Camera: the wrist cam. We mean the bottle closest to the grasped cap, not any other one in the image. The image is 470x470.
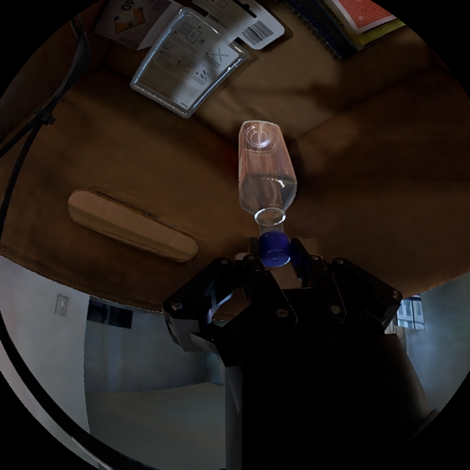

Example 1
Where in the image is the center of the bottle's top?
[271, 233]
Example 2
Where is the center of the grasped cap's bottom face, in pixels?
[272, 240]
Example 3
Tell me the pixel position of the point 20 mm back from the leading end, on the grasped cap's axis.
[274, 258]
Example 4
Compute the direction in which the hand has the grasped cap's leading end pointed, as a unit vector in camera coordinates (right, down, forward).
[0.04, -0.77, 0.64]
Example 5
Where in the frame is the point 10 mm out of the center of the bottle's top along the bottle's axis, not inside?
[272, 242]
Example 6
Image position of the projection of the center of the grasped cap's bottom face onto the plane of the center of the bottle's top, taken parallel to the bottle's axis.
[272, 232]
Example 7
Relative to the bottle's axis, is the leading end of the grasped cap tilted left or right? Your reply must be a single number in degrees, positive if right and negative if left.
-0.6
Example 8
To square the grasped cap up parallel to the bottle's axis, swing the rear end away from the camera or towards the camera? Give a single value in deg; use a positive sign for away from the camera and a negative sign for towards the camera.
+11.1
